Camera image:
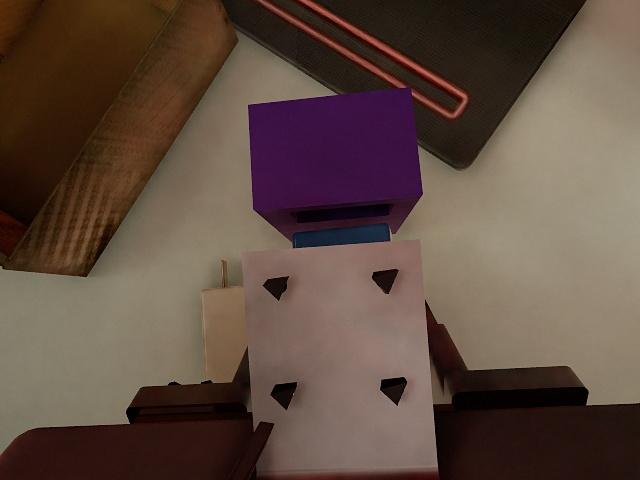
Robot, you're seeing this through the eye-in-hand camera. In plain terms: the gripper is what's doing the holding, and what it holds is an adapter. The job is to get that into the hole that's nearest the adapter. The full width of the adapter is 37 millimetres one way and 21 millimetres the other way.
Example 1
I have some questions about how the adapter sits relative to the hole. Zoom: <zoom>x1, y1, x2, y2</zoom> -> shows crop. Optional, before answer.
<zoom>250, 130, 430, 310</zoom>
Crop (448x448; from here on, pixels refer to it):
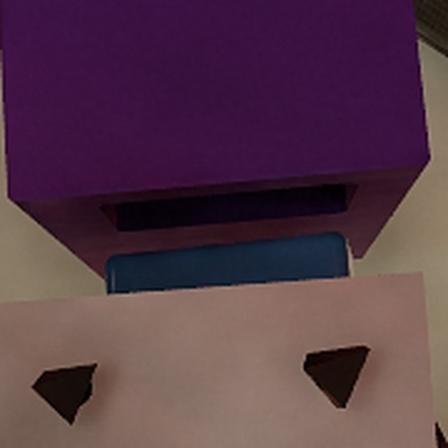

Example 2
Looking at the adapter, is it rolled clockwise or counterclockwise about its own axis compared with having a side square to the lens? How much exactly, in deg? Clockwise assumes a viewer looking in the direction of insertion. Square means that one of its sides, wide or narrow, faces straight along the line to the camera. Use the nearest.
9 degrees counterclockwise

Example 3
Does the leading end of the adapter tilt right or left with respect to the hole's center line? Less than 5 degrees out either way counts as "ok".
ok

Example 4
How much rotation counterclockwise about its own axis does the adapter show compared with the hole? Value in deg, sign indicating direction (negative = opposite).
+8

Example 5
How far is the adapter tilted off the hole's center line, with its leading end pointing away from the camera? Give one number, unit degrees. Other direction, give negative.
0
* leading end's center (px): (230, 245)
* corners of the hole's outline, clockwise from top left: (97, 205), (360, 181), (346, 212), (118, 232)
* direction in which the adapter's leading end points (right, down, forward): [-0.07, -0.99, 0.14]
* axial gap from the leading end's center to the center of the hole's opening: 5.8 mm
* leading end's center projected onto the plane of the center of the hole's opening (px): (227, 209)
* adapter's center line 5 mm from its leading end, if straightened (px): (233, 276)
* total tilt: 0 degrees
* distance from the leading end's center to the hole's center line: 0.3 mm
